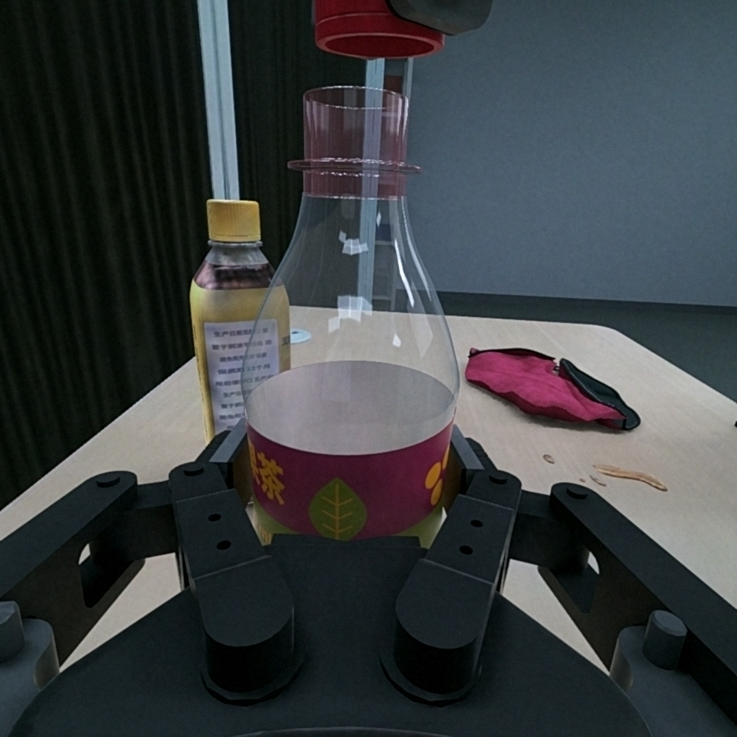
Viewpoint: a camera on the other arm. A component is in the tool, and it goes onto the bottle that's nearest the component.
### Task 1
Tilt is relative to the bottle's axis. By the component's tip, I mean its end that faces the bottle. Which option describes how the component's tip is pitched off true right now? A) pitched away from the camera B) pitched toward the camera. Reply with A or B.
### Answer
A
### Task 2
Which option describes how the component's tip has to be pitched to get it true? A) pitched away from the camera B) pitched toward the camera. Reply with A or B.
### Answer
B
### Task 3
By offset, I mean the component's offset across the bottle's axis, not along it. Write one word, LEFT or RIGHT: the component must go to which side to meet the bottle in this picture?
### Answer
LEFT
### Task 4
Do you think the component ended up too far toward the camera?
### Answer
No
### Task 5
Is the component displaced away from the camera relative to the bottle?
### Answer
Yes
